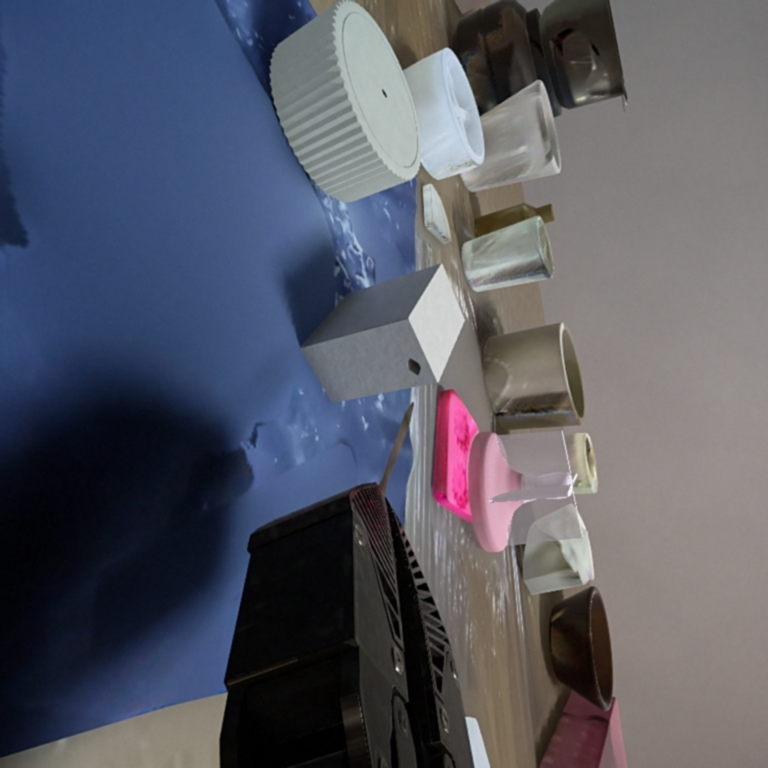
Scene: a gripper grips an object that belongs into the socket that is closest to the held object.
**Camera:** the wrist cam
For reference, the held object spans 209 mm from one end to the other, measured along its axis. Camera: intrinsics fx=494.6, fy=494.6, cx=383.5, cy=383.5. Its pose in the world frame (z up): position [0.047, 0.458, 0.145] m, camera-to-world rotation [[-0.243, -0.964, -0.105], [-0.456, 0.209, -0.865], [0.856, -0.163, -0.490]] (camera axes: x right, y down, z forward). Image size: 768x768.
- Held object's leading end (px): (413, 402)
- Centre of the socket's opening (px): (414, 366)
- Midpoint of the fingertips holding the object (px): (360, 496)
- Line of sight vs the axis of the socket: 38°
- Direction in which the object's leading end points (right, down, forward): [0.27, -0.60, 0.76]
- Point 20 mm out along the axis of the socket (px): (400, 393)
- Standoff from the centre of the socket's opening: 17.0 mm
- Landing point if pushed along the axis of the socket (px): (424, 379)
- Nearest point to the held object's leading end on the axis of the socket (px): (402, 389)
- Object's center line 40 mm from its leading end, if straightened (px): (381, 470)
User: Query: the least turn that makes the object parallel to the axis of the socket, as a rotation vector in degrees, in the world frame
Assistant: [-2, -1, -2]
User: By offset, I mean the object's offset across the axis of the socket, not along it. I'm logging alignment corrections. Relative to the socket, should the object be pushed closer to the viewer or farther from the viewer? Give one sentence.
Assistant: It should be pushed closer to the viewer.
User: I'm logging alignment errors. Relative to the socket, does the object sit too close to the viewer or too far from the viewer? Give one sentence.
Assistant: It sits too far from the viewer.
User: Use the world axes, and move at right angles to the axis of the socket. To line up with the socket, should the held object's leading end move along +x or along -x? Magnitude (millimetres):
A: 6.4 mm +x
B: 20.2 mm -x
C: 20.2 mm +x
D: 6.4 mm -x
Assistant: A
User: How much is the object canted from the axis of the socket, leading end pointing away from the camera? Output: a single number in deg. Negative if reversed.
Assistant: 0
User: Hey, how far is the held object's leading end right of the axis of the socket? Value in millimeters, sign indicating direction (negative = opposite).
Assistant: 6.3
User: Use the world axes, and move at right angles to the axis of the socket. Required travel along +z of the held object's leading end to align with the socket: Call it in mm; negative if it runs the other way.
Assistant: -2.1
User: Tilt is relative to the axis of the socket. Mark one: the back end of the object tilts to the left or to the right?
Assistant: right
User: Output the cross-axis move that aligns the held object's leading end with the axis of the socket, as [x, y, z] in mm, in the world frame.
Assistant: [6.4, 2.7, -2.1]
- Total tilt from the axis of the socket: 3°
